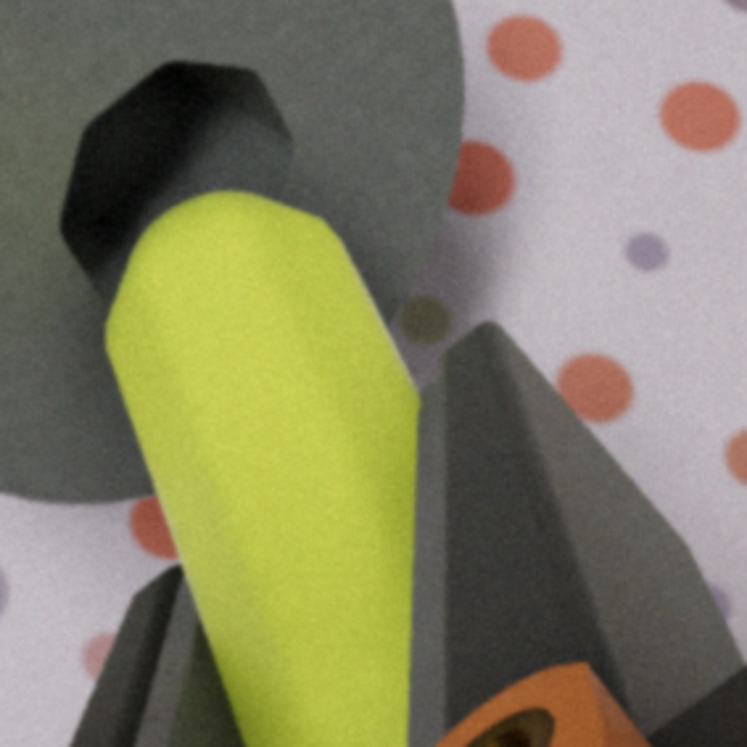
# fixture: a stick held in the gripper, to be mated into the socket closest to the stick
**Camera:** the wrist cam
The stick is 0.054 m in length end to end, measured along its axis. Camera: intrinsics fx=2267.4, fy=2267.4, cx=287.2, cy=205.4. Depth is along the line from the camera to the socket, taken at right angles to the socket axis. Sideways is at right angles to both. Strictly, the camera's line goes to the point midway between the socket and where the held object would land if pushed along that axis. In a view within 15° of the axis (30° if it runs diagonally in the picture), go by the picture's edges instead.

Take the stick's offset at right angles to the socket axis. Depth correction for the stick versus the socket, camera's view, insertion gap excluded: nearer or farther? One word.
nearer
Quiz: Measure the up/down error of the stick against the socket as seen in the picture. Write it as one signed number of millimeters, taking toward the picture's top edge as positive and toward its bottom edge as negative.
-2.8 mm
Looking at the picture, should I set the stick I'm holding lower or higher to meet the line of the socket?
higher
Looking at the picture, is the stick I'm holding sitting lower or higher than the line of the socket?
lower
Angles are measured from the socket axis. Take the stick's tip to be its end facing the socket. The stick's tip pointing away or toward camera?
away
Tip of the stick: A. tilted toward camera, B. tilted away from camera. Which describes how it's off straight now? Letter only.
B
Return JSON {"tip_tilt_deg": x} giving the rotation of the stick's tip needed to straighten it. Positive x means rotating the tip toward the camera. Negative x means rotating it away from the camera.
{"tip_tilt_deg": 3.8}
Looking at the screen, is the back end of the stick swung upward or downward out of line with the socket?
downward
